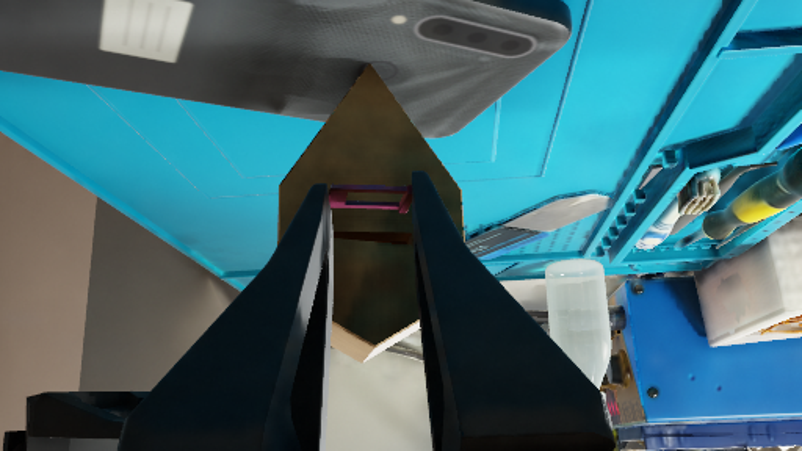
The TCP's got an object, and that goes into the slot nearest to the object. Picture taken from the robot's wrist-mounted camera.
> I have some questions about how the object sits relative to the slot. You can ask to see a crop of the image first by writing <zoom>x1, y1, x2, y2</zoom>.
<zoom>270, 110, 440, 280</zoom>
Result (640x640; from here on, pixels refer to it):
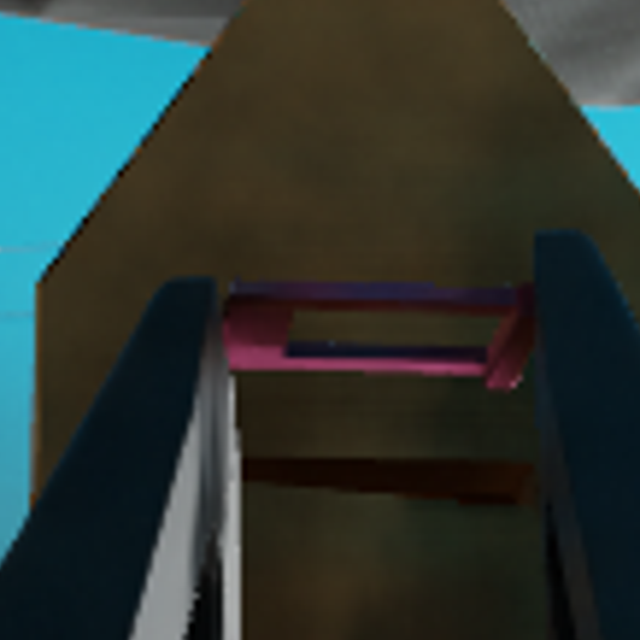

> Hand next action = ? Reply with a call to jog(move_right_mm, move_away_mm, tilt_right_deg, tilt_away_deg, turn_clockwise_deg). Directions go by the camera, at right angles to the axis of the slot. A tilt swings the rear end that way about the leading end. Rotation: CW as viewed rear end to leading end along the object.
jog(4.0, -2.6, 0, -1, 0)

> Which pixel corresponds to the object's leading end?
(365, 371)

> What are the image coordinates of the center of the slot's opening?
(390, 482)

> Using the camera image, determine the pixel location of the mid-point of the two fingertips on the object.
(379, 322)

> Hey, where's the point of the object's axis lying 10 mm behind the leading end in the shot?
(385, 315)

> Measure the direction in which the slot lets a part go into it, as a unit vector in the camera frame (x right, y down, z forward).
[-0.16, 0.30, 0.94]

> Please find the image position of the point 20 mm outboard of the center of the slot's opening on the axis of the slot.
(430, 385)

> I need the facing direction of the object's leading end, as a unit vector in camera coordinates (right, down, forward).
[-0.17, 0.31, 0.94]

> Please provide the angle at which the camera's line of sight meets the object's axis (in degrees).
21°

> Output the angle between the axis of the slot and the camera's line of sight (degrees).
18°

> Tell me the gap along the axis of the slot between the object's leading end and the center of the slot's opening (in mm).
11.1 mm

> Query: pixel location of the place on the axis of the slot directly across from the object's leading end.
(411, 431)

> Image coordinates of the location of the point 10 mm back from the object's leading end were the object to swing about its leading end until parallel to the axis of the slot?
(384, 317)

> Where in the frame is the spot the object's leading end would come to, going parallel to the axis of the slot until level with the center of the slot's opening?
(346, 425)

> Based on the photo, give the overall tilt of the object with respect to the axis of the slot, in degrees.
1°

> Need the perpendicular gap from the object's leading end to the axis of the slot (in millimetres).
4.8 mm
